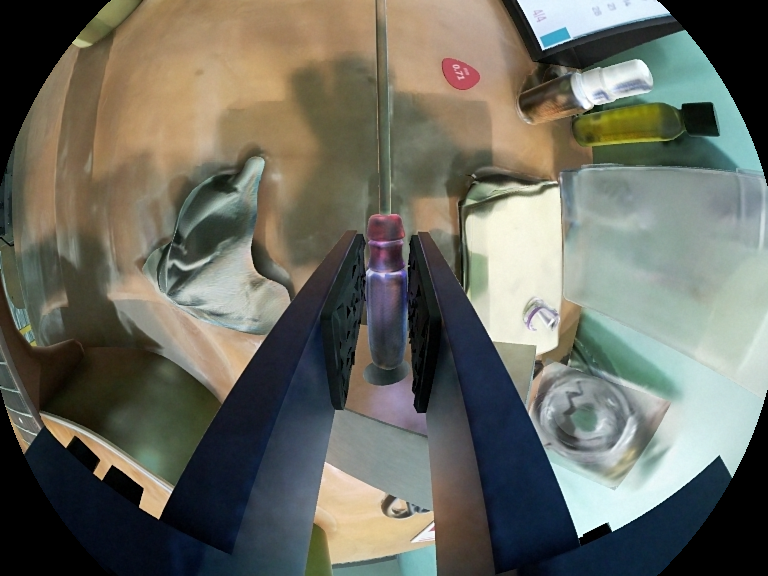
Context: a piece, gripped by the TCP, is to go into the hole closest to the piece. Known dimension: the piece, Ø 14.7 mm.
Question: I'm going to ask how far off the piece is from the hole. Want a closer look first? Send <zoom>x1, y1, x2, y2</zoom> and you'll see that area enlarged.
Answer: <zoom>260, 220, 500, 460</zoom>
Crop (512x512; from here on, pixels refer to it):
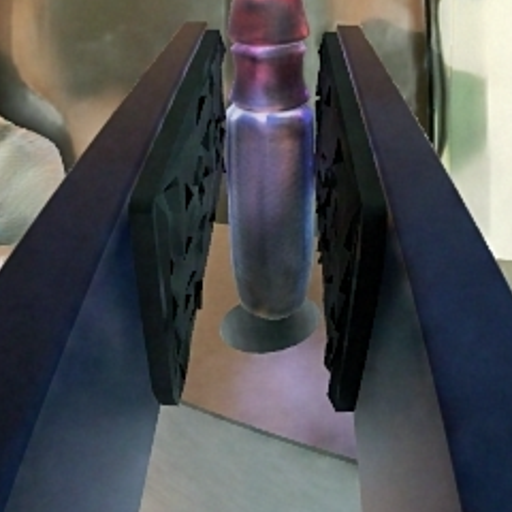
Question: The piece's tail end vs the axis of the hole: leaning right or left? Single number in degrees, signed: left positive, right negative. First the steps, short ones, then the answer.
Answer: Leading end at (272, 303)
50 mm back along its center line: (268, 33)
If it were straight, that would be at (221, 36)
The difference has a component of 45.7 px right
At about 6.39 px/mm, that's 45.7 / 6.39 = 7.2 mm
Its tail end leans asin(7.2 / 50) = 8° that way, so its leading end points left
=> -8
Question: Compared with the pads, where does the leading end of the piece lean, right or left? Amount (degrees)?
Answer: Right, 2 deg
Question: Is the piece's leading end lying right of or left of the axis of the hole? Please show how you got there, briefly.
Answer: Leading end at (272, 303), hole at (269, 321)
Gap along the axis ≈ 5.9 mm
Pushed straight in, it lands at (277, 327)
Its miss has a component of 6.6 px right
Scale that way ≈ 5.15 px/mm
Offset = 6.6 / 5.15 = 1.3 mm
=> Right
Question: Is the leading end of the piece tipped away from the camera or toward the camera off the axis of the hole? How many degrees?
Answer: Away, 3 deg
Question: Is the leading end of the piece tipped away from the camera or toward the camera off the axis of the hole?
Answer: Away
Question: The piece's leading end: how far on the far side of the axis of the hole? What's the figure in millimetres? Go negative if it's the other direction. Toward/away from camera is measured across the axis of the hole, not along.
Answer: -2.7
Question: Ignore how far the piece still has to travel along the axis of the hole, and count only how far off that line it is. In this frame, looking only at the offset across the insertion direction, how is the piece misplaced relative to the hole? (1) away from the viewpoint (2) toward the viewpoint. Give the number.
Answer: 2
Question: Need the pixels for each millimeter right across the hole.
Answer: 5.1
